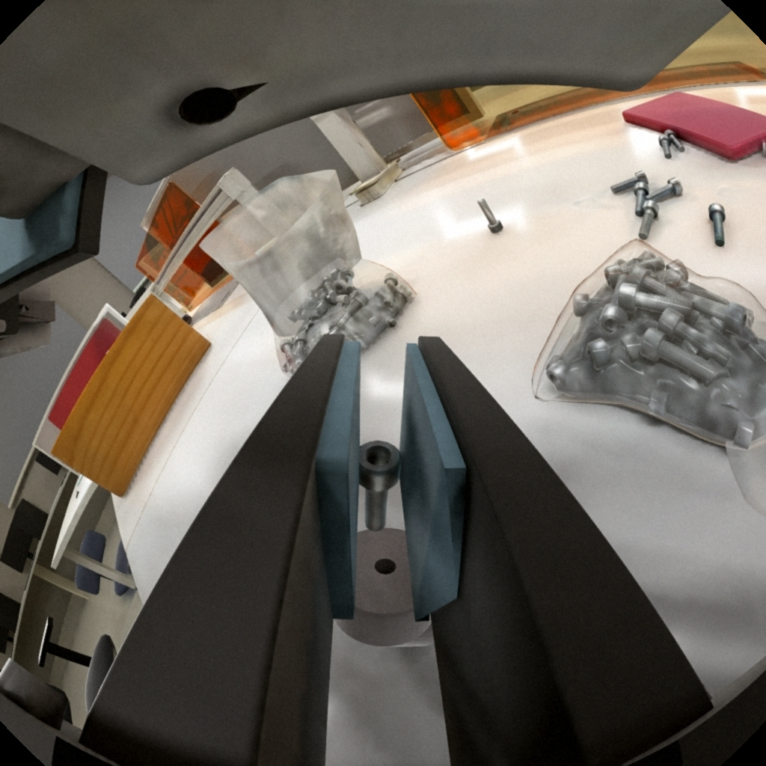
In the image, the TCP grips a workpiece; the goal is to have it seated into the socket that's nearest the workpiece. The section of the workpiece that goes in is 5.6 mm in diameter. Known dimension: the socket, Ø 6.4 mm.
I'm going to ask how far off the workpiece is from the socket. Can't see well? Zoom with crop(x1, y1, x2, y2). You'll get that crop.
crop(250, 390, 500, 640)
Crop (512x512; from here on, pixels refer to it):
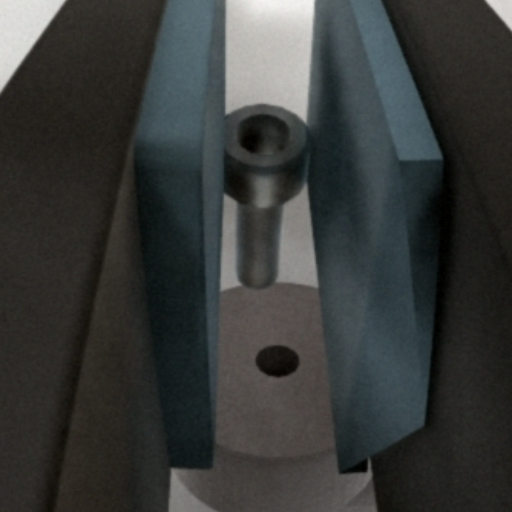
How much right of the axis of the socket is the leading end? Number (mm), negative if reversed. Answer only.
-3.2
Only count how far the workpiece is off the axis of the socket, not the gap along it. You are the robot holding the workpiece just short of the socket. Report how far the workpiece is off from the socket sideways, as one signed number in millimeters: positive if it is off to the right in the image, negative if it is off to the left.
-3.2 mm
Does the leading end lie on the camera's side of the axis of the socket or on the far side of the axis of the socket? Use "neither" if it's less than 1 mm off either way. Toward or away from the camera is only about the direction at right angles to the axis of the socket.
Camera's side
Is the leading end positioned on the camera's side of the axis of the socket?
Yes
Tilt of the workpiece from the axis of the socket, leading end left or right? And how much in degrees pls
Left, 1°
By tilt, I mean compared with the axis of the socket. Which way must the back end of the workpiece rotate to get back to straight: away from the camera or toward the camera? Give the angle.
Away from the camera, 15°
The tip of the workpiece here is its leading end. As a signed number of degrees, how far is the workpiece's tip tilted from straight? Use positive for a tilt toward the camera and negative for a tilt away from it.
-15°
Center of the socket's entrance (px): (277, 360)
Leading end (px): (256, 273)
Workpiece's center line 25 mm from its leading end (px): (262, 140)
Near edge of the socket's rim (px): (277, 377)
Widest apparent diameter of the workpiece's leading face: 44 px
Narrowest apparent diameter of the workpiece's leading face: 36 px
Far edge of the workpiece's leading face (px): (257, 254)
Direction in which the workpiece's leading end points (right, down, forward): [-0.04, 0.82, 0.58]
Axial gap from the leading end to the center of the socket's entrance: 20.4 mm
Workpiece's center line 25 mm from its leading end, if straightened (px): (260, 101)
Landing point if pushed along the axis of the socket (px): (255, 373)
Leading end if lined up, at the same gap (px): (282, 260)
